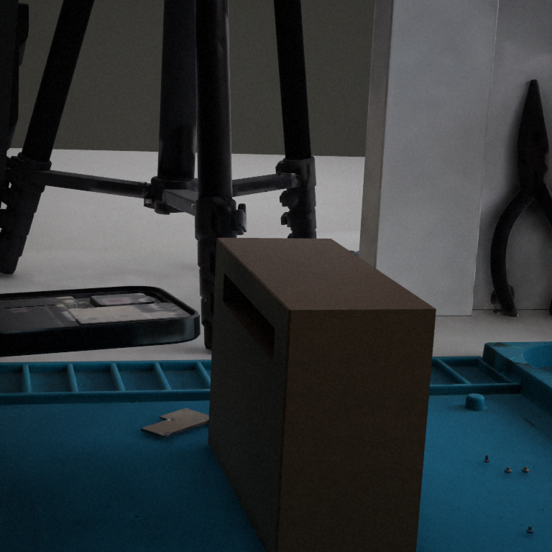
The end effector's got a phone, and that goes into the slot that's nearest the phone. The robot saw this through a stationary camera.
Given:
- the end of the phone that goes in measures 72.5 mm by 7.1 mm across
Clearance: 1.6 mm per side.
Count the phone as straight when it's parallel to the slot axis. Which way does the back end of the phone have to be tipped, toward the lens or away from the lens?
Away from the lens
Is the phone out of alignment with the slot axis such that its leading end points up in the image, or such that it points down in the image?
up
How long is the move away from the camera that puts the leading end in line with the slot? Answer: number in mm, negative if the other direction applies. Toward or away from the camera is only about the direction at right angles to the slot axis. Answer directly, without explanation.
2.4
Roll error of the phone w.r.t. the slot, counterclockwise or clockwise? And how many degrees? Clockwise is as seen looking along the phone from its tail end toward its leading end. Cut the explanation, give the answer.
counterclockwise, 5°
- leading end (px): [180, 310]
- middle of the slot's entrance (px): [246, 313]
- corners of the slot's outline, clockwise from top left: [224, 272], [274, 328], [273, 362], [222, 301]
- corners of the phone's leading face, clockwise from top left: [160, 286], [203, 313], [204, 337], [160, 307]
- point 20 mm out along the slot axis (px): [184, 314]
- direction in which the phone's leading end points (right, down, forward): [0.95, -0.06, 0.30]
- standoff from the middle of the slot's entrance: 21.8 mm
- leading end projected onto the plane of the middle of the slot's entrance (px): [248, 309]
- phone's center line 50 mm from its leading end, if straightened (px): [18, 311]
